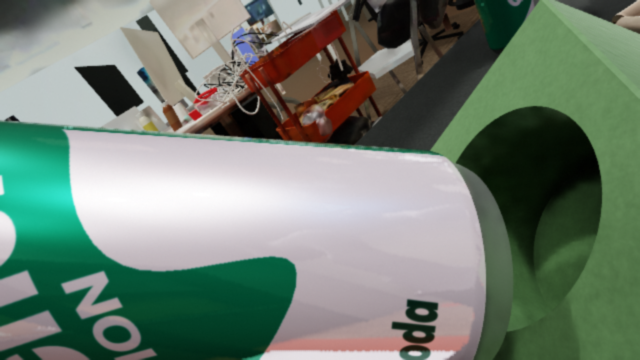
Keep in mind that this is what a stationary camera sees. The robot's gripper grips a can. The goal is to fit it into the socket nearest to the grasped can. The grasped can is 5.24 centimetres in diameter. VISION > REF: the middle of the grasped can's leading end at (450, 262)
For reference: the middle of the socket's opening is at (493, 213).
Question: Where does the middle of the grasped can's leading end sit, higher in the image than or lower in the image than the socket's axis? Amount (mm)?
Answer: lower, 14.3 mm
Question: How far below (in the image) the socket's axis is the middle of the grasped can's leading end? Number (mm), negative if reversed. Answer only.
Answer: 14.3
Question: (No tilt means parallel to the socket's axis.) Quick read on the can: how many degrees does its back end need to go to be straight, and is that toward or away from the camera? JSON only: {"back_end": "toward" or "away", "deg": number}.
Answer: {"back_end": "toward", "deg": 2.4}
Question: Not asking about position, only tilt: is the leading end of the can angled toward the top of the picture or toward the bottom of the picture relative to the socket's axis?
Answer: up
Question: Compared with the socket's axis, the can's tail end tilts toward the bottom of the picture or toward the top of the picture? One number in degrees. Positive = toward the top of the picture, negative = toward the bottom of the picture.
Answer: -11.5
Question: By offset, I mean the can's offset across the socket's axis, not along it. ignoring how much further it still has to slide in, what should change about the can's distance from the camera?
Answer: make it farther
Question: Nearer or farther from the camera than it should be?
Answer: nearer
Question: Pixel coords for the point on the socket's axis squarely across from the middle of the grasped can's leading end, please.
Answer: (454, 203)
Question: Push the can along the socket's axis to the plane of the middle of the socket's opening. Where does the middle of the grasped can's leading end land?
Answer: (490, 272)
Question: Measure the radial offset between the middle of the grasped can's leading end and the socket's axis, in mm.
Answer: 14.8 mm
